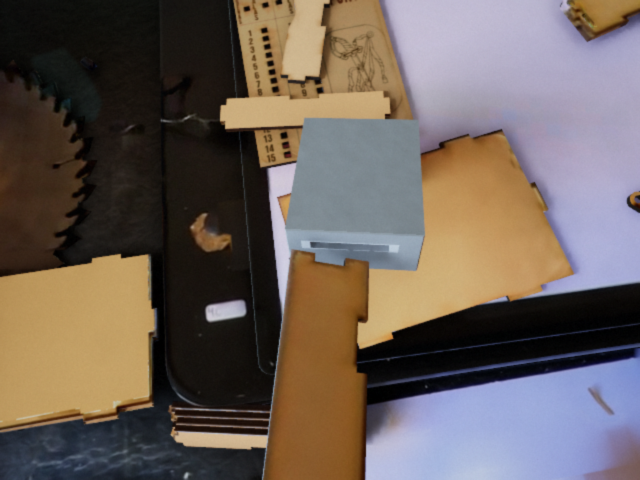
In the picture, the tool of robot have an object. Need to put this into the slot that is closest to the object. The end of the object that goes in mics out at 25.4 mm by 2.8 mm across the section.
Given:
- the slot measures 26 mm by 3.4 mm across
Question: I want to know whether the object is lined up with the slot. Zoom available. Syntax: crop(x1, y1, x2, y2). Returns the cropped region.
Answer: crop(160, 160, 480, 480)
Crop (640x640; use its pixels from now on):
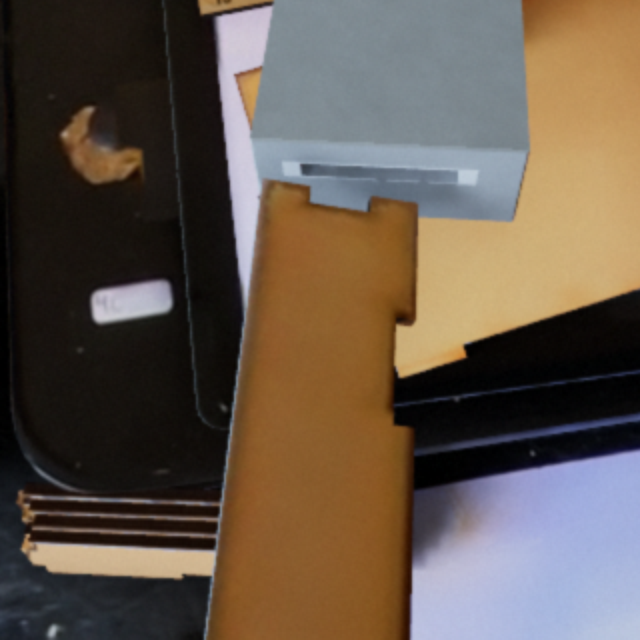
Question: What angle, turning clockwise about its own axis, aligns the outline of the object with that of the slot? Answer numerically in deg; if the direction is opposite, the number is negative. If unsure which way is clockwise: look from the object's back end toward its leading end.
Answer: -14
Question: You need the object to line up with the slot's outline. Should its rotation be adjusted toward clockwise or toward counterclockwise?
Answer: It should be adjusted toward counterclockwise.
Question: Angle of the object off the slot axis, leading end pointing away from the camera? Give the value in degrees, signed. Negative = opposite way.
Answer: -5
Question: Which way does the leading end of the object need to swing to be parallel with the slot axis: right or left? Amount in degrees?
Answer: Right, 1°
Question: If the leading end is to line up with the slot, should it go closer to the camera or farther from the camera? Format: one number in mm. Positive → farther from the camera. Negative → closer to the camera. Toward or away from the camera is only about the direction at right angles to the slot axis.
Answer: 1
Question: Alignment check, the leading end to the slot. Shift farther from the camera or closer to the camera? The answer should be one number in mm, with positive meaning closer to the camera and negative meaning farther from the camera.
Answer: -1
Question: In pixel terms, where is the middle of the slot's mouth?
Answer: (379, 173)
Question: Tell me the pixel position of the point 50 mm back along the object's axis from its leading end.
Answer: (316, 524)
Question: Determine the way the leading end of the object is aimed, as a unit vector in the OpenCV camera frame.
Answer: [0.07, -0.85, 0.53]
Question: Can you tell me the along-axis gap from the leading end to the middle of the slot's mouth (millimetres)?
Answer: 5 mm
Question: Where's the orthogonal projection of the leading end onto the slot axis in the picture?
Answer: (377, 200)
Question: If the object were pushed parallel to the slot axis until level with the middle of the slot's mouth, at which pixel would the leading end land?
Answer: (342, 167)
